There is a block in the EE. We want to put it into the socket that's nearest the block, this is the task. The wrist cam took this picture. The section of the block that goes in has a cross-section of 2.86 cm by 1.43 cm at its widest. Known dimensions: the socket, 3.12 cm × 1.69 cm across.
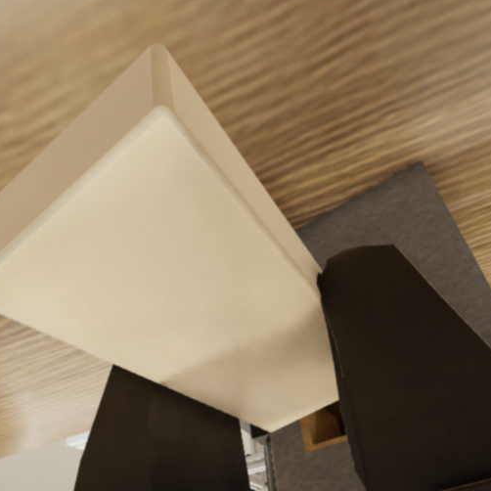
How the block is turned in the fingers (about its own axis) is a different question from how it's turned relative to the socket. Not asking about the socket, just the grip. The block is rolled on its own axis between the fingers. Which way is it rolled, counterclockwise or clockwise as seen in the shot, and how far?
Counterclockwise, 6.5°
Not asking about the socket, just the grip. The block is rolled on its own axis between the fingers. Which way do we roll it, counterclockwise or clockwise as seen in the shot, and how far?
Clockwise, 6.5°
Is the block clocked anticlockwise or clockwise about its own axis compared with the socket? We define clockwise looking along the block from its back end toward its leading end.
anticlockwise
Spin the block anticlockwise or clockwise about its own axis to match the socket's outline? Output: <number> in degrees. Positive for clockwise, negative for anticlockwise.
7.8
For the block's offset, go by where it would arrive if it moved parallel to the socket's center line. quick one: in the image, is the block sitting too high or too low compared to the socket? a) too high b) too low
b
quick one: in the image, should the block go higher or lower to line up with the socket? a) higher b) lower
a
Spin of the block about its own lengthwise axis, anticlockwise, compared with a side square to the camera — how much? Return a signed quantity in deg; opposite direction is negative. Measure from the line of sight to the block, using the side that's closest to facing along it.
-26.7
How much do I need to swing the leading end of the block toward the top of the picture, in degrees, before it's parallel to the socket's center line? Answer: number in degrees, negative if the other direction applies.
0.2
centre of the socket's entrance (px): (354, 403)
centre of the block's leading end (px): (316, 380)
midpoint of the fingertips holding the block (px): (262, 326)
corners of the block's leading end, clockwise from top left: (258, 382), (361, 326), (387, 378), (272, 434)
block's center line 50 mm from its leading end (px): (141, 238)
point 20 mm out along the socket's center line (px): (327, 380)
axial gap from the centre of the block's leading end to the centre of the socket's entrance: 29 mm
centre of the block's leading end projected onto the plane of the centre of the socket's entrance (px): (359, 414)
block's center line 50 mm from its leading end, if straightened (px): (139, 240)
